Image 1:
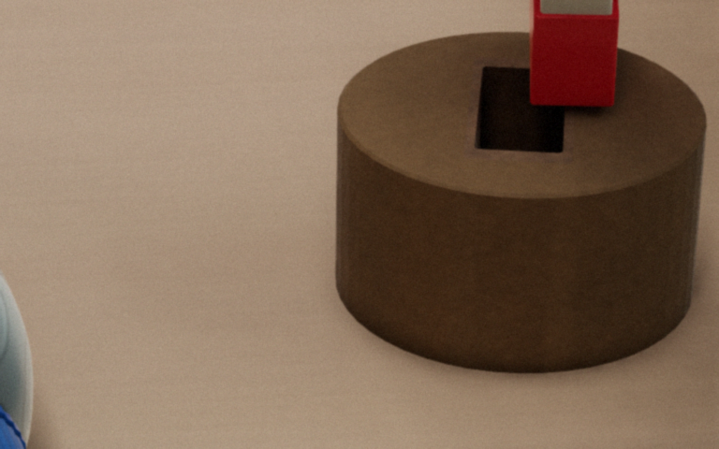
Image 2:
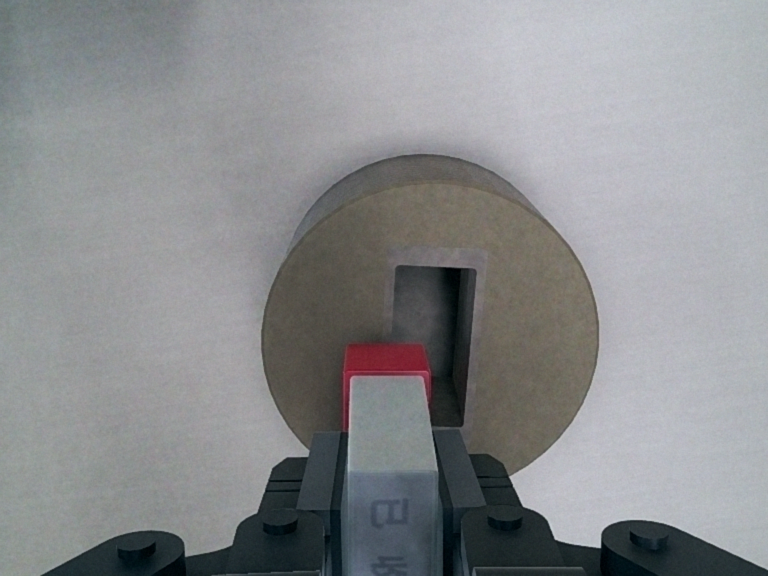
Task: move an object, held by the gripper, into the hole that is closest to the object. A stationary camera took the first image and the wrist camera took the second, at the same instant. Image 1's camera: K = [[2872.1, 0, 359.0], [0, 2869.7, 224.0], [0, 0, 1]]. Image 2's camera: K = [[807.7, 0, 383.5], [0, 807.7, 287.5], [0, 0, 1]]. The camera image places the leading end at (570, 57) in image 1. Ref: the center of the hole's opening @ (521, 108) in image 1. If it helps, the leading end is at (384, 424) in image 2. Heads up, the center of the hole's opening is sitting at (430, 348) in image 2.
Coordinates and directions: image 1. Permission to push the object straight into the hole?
No. Swing the object's tail end 7° further from the camera, pivoting on its leading end. Roll it 2° clockwise, as seen from its tail end. Move the object 0.0097 m to the left and 0.0173 m nearer to the camera. Then guide it straight in.

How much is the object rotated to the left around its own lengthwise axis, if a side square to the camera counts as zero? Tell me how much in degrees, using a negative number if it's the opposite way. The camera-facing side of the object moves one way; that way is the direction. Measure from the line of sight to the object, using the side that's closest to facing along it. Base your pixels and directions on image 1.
-2

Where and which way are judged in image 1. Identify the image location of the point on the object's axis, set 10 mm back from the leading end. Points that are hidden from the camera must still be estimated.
(572, 17)

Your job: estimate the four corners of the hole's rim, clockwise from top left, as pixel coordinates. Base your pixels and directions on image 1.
(482, 66), (566, 70), (562, 153), (474, 148)

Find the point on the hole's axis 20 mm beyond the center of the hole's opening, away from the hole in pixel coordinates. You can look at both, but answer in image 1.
(525, 21)

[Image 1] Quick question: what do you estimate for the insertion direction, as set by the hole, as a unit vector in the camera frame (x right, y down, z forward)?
[-0.01, 0.88, 0.48]

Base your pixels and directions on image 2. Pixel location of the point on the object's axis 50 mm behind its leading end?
(389, 526)

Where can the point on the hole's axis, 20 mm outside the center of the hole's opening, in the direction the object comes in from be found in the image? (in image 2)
(436, 384)

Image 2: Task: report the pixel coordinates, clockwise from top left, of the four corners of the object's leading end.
(346, 343), (423, 343), (421, 502), (346, 503)

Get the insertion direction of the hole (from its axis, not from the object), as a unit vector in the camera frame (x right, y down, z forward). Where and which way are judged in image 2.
[-0.01, -0.30, 0.96]

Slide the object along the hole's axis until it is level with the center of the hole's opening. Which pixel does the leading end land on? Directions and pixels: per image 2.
(384, 416)

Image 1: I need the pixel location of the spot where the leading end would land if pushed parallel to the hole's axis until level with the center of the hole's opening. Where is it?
(569, 74)

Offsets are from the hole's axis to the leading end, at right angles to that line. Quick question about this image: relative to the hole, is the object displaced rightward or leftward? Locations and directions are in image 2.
It's displaced leftward.

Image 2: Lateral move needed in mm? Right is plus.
11.9 mm
